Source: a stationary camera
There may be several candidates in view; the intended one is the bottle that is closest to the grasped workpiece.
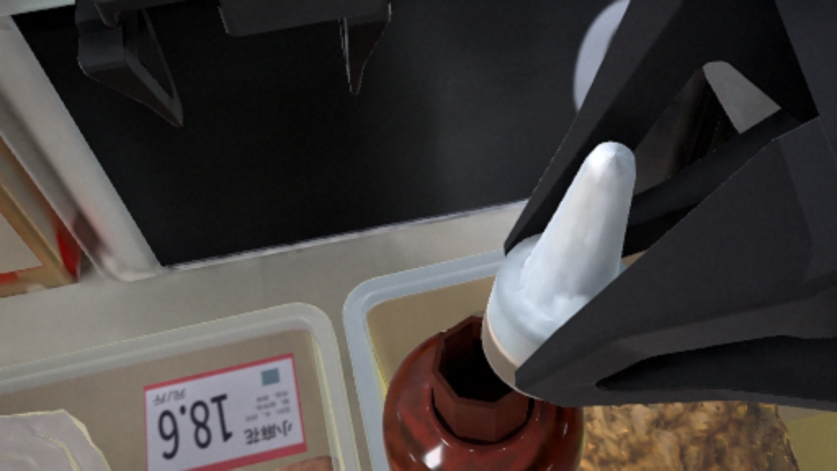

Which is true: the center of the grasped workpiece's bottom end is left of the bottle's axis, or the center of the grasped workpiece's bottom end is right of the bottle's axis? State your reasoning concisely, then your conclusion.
Bottom at (547, 340), bottle at (483, 360)
Gap along the axis ≈ 4.9 mm
Pushed straight on, it lands at (545, 350)
Its miss has a component of 61.7 px right
Scale that way ≈ 4.7 px/mm
Offset = 61.7 / 4.7 = 13.1 mm
=> right

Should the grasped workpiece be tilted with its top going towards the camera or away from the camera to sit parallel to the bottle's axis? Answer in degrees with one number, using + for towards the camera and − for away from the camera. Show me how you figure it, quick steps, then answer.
Bottom at (547, 340)
50 mm back along its center line: (602, 190)
If it were straight, that would be at (567, 193)
The difference has a component of 7.5 px away from the camera
At about 4.95 px/mm, that's 7.5 / 4.95 = 1.5 mm
Its top leans asin(1.5 / 50) = 2° that way, so its bottom points towards the camera
=> +2

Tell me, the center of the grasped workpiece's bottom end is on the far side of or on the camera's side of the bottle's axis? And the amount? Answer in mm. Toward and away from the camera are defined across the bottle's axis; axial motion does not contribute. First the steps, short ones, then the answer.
Bottom at (547, 340), bottle at (483, 360)
Gap along the axis ≈ 4.9 mm
Pushed straight on, it lands at (545, 350)
Its miss has a component of 15.5 px away from the camera
Scale that way ≈ 4.22 px/mm
Offset = 15.5 / 4.22 = 3.7 mm
=> 3.7 mm to the far side

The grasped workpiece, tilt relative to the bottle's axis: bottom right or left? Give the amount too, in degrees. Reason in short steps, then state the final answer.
Bottom at (547, 340)
50 mm back along its center line: (602, 190)
If it were straight, that would be at (567, 193)
The difference has a component of 34.9 px right
At about 6.39 px/mm, that's 34.9 / 6.39 = 5.5 mm
Its top leans asin(5.5 / 50) = 6° that way, so its bottom points left
=> 6 degrees left

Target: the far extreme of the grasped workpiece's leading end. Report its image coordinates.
(549, 284)

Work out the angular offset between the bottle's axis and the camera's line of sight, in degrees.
26

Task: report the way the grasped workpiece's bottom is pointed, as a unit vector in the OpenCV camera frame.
[-0.05, 0.58, 0.81]

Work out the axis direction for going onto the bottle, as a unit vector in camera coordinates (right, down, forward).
[0.06, 0.57, 0.82]

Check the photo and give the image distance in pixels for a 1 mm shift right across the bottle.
4.7
